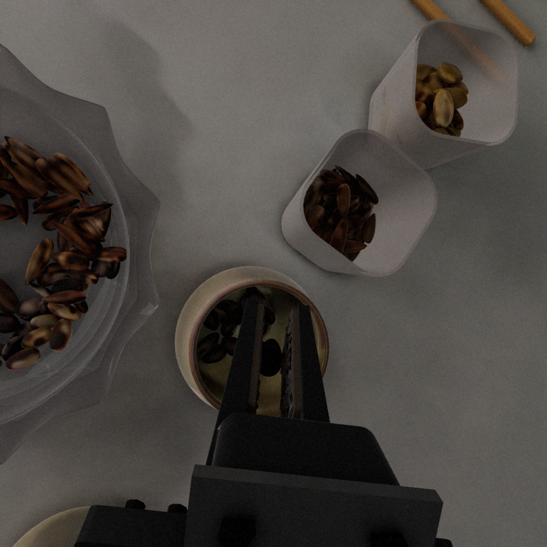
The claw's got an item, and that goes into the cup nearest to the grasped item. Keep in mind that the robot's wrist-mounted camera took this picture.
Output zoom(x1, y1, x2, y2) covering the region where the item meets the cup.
zoom(100, 250, 360, 510)
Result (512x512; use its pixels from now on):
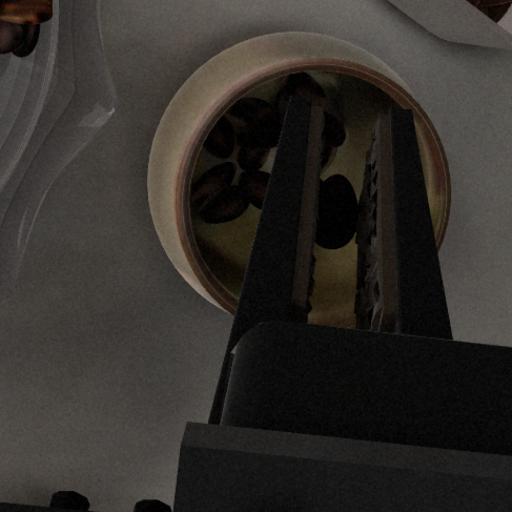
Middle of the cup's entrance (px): (319, 198)
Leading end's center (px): (333, 210)
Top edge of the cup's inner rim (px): (319, 68)
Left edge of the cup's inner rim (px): (186, 202)
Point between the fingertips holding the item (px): (341, 159)
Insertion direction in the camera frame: [-0.20, 0.03, 0.98]
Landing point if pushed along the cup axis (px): (312, 190)
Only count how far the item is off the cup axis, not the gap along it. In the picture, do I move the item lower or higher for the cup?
Move it lower in the picture.
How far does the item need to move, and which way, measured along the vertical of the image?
1.8 mm toward the bottom
